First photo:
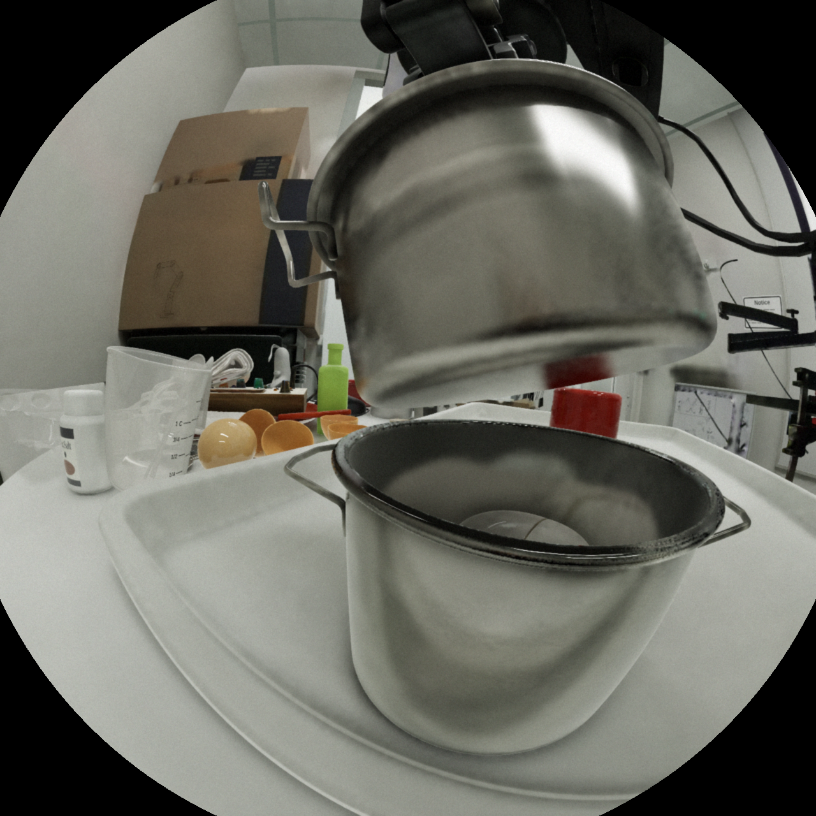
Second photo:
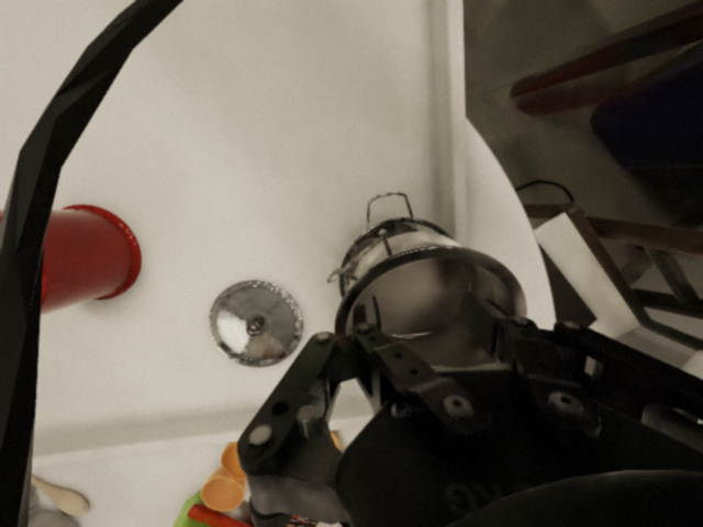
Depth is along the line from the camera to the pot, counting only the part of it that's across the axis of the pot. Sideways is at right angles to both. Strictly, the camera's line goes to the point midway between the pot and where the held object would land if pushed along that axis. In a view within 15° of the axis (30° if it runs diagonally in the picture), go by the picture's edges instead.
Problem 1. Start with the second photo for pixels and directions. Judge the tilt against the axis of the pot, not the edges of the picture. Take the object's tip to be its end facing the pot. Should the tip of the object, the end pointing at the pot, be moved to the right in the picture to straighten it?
No

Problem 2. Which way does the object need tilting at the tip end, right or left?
Left

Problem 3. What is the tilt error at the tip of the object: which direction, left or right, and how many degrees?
Right, 2°

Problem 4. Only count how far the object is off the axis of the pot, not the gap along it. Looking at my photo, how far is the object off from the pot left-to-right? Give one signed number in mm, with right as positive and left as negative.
+2 mm

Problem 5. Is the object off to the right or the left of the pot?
It's off to the right.

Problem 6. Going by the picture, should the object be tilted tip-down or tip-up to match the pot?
tip-down
